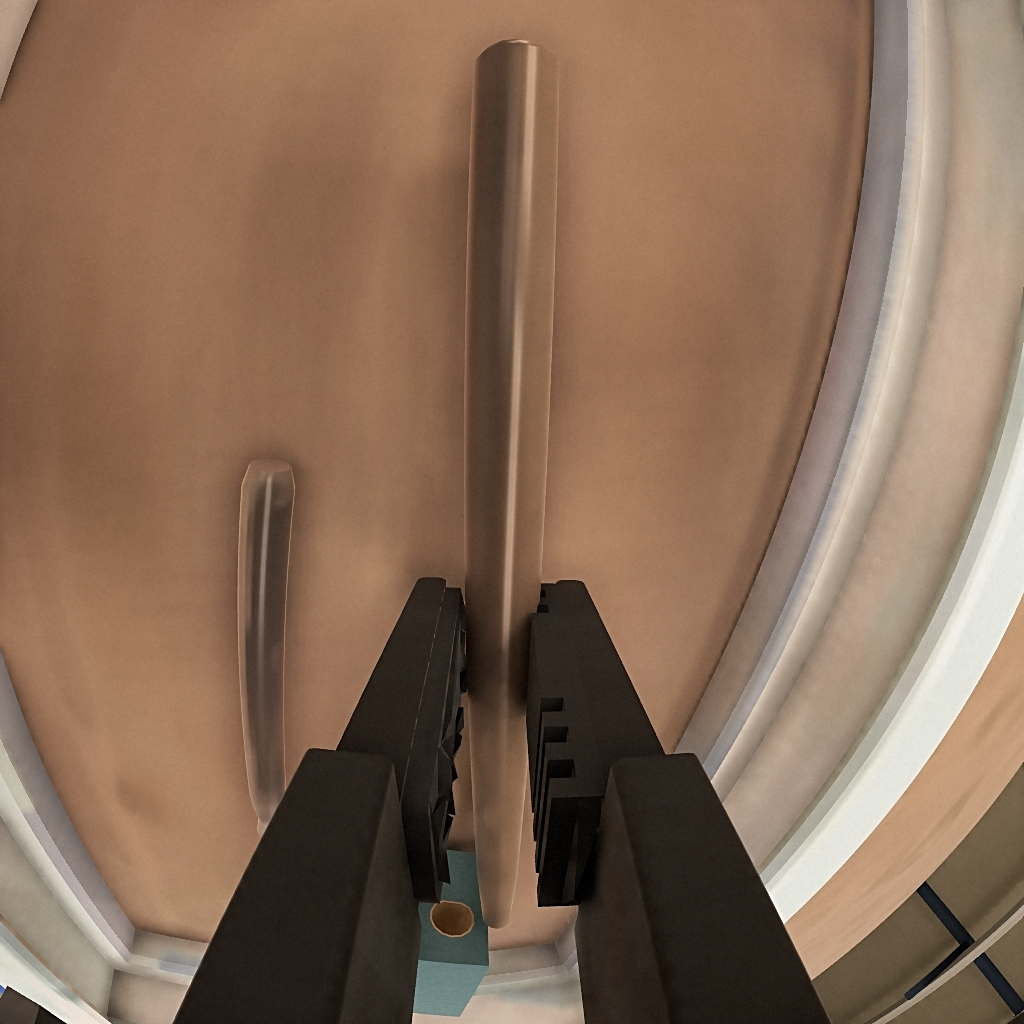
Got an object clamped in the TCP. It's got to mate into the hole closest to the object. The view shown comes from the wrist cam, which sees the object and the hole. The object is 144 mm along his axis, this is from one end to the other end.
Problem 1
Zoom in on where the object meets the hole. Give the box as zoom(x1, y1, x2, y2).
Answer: zoom(360, 770, 560, 970)
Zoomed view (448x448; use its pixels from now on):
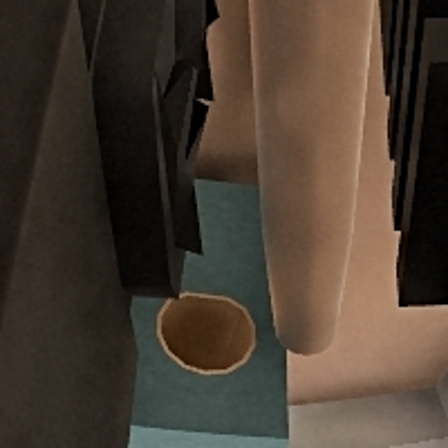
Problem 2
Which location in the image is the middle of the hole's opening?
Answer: x=205, y=331
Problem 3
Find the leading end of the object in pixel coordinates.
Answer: x=305, y=336
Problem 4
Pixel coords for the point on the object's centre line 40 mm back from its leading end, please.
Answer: x=309, y=89
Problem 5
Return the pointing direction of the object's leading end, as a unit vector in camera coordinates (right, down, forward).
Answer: [-0.03, 0.95, 0.32]
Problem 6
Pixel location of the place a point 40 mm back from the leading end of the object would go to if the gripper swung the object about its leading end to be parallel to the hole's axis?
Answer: x=414, y=100
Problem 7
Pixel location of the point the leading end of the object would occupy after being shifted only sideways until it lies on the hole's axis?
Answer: x=209, y=318
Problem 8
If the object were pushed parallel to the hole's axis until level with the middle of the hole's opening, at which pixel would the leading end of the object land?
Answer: x=299, y=348
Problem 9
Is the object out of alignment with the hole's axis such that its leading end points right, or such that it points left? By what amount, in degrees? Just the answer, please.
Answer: right, 11°
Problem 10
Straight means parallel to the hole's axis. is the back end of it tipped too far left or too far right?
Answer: left
